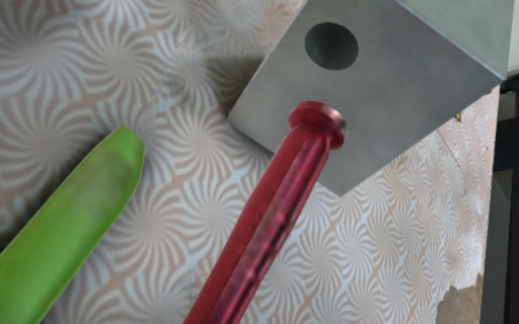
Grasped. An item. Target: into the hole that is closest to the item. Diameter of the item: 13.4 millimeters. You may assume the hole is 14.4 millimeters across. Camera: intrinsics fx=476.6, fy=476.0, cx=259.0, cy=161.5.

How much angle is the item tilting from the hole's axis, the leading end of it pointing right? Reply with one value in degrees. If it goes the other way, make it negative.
3
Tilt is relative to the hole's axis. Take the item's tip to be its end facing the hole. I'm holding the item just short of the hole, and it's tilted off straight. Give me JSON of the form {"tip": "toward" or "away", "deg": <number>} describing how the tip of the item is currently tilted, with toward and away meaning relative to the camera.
{"tip": "toward", "deg": 5}
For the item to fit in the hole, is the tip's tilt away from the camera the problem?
No
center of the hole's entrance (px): [331, 47]
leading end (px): [321, 120]
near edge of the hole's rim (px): [341, 25]
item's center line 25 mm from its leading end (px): [274, 206]
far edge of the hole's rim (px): [321, 67]
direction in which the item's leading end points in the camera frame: [0.44, -0.73, 0.53]
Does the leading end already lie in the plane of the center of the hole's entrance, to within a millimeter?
no
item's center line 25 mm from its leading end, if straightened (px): [283, 204]
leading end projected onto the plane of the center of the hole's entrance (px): [350, 56]
